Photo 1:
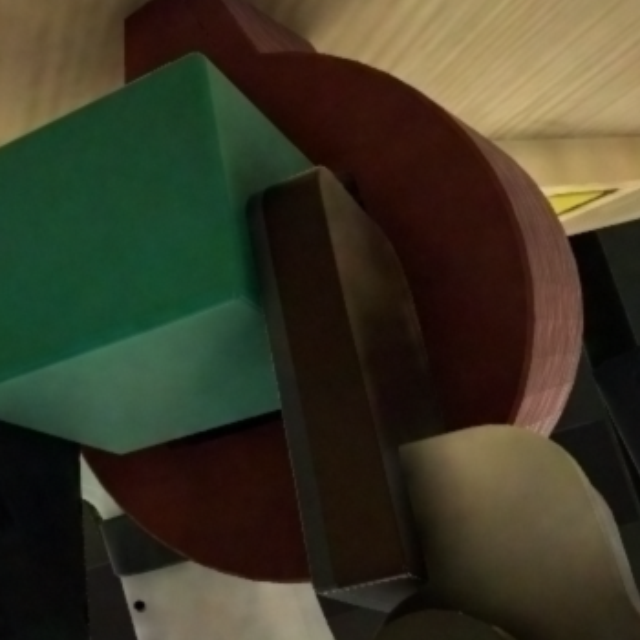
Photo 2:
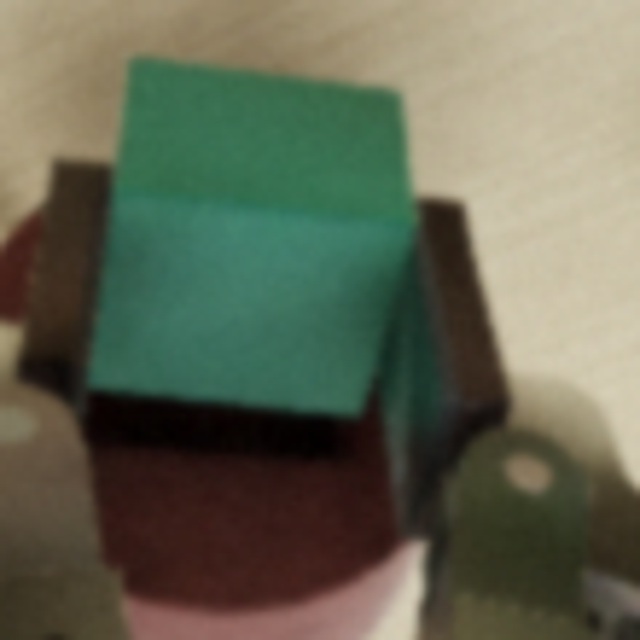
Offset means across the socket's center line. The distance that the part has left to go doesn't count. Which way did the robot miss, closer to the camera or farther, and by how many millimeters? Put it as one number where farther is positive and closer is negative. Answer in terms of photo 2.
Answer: -0.8 mm
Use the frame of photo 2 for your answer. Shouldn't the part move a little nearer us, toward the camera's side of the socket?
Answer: No
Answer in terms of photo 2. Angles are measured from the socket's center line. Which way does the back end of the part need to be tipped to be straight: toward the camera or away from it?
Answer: The back end needs to be tipped toward the camera.
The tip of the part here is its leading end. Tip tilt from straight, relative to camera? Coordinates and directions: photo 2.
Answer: 16° toward the camera.
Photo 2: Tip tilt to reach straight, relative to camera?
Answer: 16° away from the camera.
